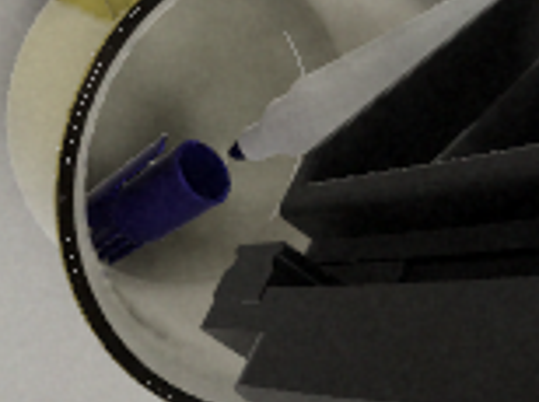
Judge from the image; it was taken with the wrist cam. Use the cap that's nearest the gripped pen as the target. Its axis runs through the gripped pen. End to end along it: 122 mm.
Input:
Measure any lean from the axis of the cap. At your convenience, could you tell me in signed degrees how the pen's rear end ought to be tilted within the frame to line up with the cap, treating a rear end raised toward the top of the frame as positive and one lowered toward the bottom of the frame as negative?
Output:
+5°
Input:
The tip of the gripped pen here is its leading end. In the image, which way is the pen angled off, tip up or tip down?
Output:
Tip up
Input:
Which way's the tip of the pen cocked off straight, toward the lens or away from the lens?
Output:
Away
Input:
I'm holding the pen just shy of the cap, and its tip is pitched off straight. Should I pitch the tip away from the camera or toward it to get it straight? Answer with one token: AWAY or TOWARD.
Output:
TOWARD
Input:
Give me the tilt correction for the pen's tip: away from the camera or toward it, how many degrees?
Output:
Toward the camera, 9°
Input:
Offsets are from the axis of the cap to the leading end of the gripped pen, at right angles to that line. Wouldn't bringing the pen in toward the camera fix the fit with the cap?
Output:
Yes
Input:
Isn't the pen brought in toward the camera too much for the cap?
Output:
No
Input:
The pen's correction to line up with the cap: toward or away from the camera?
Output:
Toward
